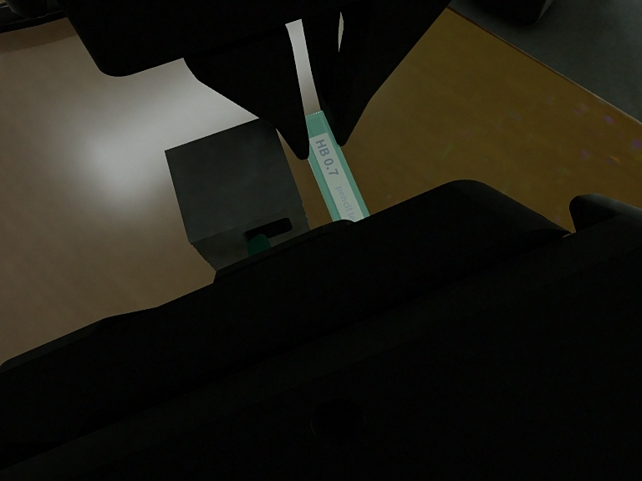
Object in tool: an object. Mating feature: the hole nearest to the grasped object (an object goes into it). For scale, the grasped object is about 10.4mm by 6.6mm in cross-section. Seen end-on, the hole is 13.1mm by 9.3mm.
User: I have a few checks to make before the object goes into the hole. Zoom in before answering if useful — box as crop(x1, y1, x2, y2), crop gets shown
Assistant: crop(180, 190, 320, 330)
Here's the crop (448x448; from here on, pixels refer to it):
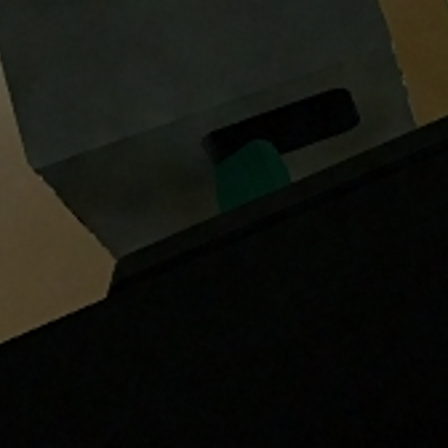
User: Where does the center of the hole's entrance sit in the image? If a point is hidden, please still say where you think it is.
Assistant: (282, 131)
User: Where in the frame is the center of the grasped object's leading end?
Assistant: (242, 155)
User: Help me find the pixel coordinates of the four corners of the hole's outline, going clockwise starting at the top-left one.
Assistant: (196, 137), (346, 83), (362, 126), (220, 176)
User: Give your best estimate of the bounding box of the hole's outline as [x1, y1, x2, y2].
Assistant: [196, 83, 362, 176]
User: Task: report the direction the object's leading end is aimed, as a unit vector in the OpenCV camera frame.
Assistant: [-0.32, -0.87, 0.38]
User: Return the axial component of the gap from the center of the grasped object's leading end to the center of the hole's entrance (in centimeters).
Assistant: 0.0 cm
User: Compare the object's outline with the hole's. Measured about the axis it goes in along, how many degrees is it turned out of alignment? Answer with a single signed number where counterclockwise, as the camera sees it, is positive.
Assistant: +32.4 degrees
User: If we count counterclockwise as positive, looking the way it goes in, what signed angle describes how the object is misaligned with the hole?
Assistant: 32.4°
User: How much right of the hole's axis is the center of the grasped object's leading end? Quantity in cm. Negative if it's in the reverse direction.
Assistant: -0.4
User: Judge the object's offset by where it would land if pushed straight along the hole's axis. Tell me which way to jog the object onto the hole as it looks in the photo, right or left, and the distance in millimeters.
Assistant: Right, 4 millimeters
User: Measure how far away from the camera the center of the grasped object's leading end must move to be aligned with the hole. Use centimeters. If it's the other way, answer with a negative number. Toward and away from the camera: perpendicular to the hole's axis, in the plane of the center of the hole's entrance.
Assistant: -0.1
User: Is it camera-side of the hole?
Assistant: No.
